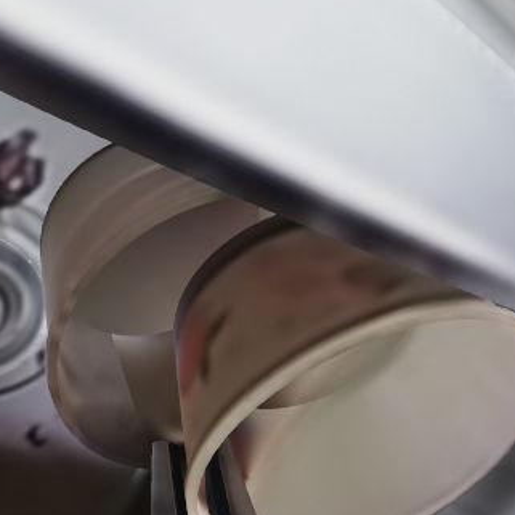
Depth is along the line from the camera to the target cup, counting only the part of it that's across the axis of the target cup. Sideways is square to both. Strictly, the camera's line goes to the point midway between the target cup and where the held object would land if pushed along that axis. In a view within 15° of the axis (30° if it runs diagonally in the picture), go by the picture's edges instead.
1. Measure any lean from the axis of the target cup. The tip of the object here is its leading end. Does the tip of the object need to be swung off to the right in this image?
No.

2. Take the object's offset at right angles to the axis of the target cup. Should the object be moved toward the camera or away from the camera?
away from the camera

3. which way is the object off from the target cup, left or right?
right
